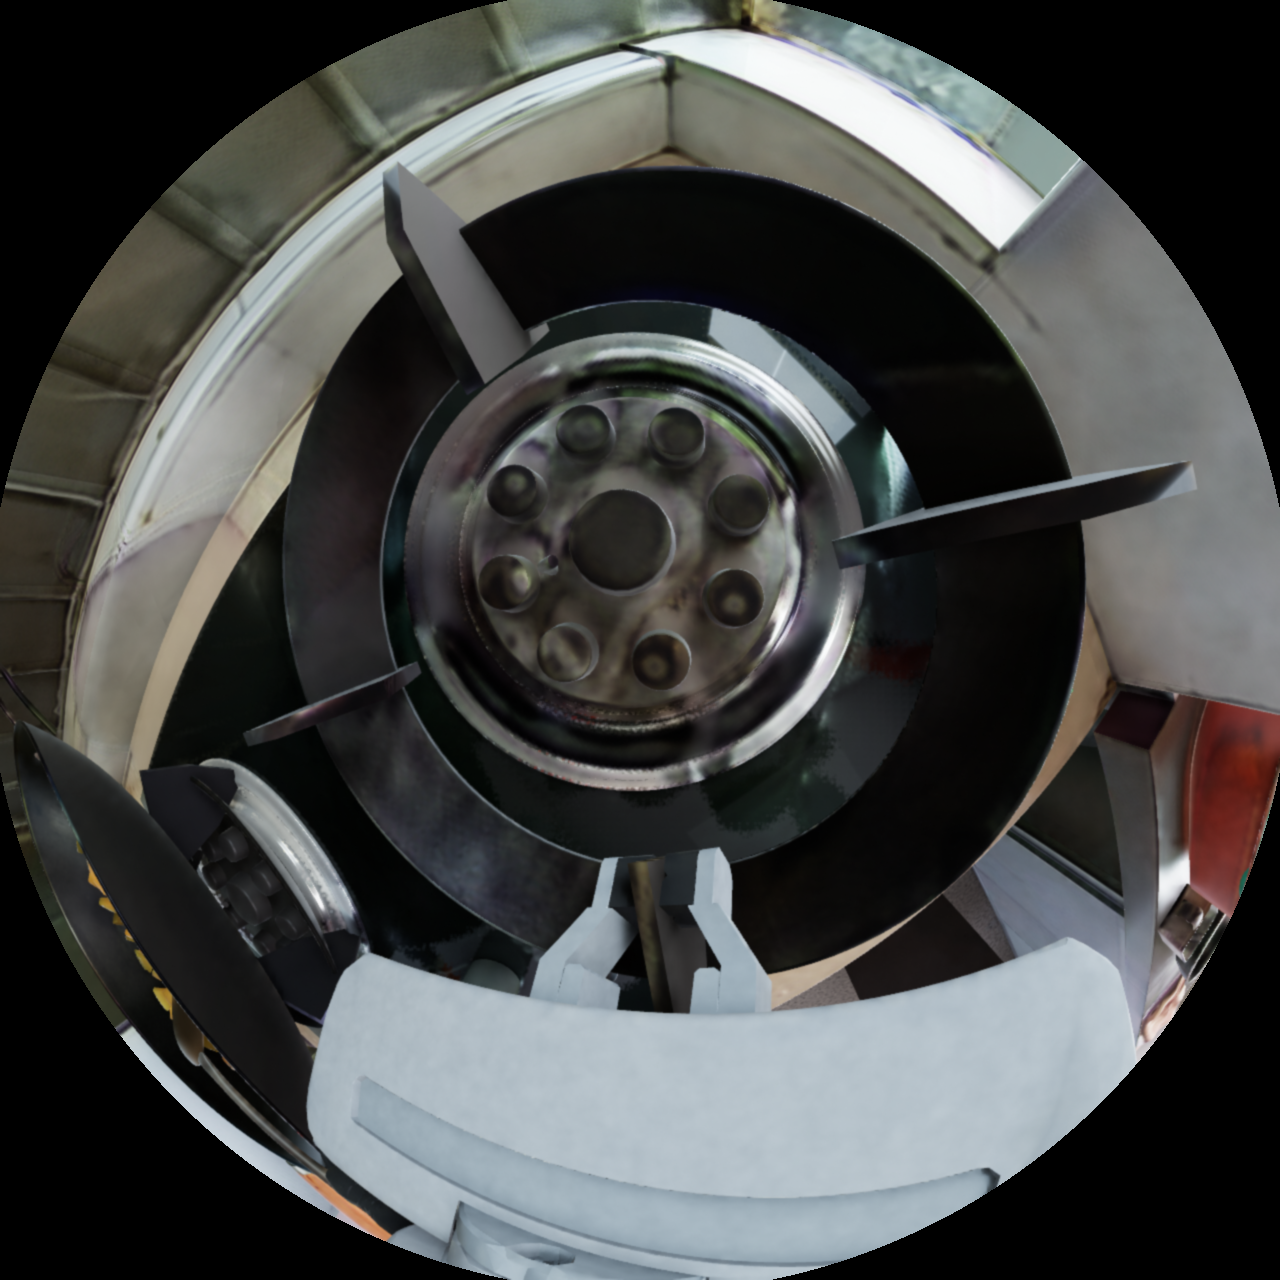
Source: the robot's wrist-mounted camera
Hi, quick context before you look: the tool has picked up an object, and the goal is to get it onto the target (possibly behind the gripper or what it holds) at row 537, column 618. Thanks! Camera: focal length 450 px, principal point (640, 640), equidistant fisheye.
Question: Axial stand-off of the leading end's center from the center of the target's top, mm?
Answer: Hard to tell from nearly end-on: about 32 to 51 mm. A look from the side would help.

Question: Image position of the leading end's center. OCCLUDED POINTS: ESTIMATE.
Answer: (629, 599)

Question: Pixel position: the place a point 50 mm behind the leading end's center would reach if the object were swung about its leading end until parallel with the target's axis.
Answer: (610, 594)

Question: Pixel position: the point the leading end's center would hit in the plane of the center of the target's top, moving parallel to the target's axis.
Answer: (636, 601)

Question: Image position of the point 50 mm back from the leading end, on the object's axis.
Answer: (560, 632)

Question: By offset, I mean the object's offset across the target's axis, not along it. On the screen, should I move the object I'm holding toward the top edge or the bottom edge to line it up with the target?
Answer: top

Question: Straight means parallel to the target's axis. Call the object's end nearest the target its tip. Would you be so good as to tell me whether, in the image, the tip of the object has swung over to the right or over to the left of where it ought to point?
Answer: It has swung 12.8° over to the right.

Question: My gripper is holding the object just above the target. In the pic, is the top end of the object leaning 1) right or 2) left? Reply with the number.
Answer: 2

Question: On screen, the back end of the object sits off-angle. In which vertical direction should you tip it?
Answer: Up

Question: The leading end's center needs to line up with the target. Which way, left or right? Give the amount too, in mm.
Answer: left, 7.1 mm

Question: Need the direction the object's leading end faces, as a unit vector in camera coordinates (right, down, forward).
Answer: [0.28, -0.23, 0.93]

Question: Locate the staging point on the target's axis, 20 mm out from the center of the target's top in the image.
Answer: (612, 529)
